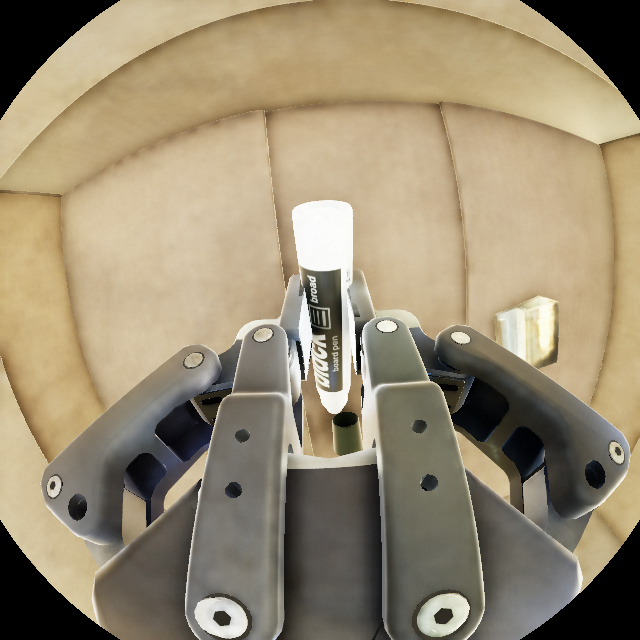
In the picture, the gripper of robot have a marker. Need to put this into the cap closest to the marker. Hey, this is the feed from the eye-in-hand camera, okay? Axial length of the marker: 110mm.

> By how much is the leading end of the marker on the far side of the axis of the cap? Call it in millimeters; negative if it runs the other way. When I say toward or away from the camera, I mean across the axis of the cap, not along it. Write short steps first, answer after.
Leading end at (334, 408), cap at (345, 419)
Gap along the axis ≈ 6.7 mm
Pushed straight in, it lands at (335, 417)
Its miss has a component of 3.4 px further from the camera
Scale that way ≈ 1.0 px/mm
Offset = 3.4 / 1.0 = 3.4 mm
So: 3.4

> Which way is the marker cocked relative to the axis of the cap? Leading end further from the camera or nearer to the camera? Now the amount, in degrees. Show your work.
If it were straight, the marker would be seen about 56° from end-on
It's seen about 31° from end-on
Its rear end leans 56 - 31 = 25° nearer to the camera, so its leading end points further from the camera
So: further, 25 deg

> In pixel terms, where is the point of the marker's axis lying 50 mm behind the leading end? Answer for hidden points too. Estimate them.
(331, 347)

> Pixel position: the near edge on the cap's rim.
(346, 427)

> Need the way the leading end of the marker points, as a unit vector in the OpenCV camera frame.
[0.07, 0.77, 0.63]
